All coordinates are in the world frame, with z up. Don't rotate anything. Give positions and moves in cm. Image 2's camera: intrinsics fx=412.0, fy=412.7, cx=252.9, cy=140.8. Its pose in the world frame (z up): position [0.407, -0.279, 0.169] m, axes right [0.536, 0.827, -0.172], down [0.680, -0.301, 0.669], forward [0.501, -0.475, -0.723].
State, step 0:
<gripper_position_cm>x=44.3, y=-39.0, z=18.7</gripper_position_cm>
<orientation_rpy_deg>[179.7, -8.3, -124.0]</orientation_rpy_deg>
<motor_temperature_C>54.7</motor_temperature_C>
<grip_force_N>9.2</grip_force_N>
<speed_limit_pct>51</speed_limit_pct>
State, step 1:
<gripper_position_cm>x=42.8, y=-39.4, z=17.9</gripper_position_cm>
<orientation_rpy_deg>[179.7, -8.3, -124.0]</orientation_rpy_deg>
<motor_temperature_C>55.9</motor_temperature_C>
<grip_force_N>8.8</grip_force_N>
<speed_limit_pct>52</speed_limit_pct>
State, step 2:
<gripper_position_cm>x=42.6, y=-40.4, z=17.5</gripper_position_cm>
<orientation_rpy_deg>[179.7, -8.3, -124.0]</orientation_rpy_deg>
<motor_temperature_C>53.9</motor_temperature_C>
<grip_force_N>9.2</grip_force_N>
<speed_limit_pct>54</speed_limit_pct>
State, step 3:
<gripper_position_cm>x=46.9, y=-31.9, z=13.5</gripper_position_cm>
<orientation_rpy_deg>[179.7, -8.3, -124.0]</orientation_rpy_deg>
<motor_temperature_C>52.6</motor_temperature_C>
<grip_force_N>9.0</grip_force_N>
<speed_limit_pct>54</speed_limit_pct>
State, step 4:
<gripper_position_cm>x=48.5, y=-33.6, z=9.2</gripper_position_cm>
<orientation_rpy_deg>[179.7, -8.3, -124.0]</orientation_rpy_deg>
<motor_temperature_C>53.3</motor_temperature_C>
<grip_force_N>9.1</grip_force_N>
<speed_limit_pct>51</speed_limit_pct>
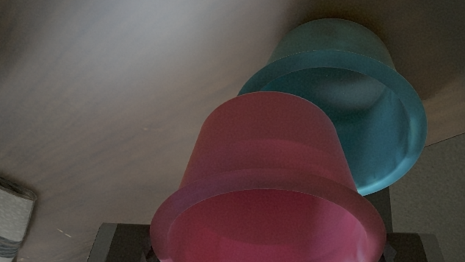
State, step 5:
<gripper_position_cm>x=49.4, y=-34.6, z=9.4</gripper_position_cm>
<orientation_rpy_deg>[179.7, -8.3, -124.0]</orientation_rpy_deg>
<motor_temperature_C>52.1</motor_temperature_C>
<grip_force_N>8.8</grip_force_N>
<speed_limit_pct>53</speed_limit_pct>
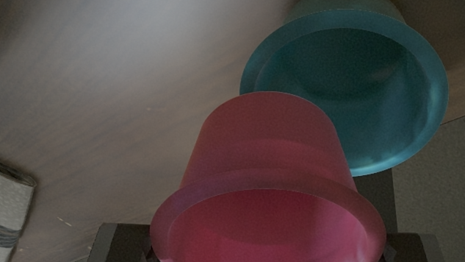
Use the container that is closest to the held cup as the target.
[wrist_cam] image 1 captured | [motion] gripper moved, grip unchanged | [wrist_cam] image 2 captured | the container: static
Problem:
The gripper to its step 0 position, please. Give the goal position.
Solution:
x=44.3, y=-39.0, z=18.7
